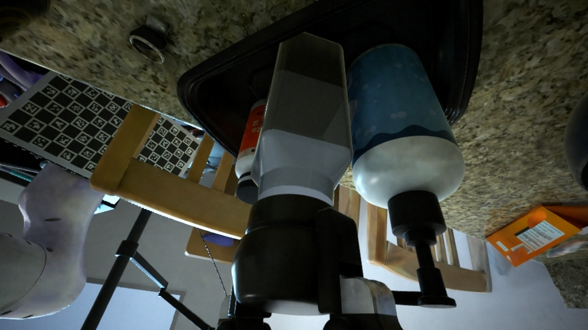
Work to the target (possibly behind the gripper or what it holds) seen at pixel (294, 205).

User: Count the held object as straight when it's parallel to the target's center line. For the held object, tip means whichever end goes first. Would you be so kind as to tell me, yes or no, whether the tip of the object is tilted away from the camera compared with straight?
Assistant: Yes
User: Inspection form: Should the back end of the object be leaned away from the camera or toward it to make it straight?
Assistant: The back end should be leaned 4° away from the camera.
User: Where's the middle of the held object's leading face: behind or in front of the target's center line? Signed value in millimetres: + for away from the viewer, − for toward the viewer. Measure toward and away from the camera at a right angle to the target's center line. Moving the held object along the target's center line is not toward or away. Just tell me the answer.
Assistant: -0.1
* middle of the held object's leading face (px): (294, 216)
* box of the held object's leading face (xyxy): [250, 192, 339, 234]
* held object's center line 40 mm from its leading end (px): (287, 302)
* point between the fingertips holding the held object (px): (292, 224)
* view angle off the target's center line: 65°
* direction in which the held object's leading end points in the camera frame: [0.08, -0.77, 0.63]
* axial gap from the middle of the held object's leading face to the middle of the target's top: 6.4 mm
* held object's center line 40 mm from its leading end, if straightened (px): (286, 302)
